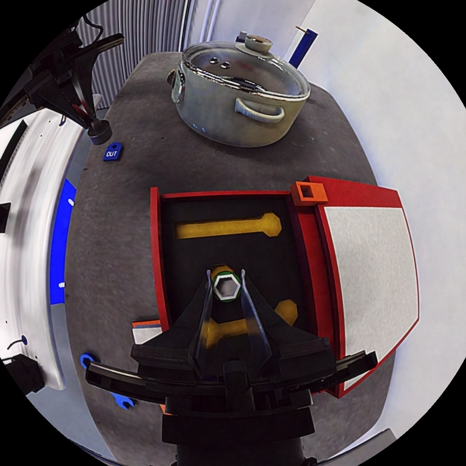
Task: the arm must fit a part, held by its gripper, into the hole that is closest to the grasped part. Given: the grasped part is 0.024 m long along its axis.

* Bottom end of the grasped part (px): [225, 283]
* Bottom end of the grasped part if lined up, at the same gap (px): [222, 277]
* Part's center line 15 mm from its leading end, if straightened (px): [229, 283]
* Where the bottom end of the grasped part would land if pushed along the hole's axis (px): [223, 283]

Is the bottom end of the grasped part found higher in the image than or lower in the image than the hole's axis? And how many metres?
0.005 m lower

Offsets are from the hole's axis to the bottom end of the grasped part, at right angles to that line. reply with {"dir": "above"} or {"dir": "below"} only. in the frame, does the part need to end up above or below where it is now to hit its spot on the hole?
{"dir": "above"}
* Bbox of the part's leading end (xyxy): [212, 270, 238, 296]

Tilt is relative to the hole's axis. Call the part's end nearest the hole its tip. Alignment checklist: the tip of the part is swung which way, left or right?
right

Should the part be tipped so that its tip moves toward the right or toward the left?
Its tip should move toward the left.
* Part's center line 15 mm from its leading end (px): [226, 285]

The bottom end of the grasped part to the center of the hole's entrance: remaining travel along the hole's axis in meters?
Unclear from nearly end-on: probably 0.000 to 0.017 m. A look from the side would help.

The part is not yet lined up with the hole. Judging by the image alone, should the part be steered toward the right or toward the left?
Toward the left

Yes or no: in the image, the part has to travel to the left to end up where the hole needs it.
Yes
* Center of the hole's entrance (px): [221, 277]
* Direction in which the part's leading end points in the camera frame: [-0.08, 0.17, 0.98]
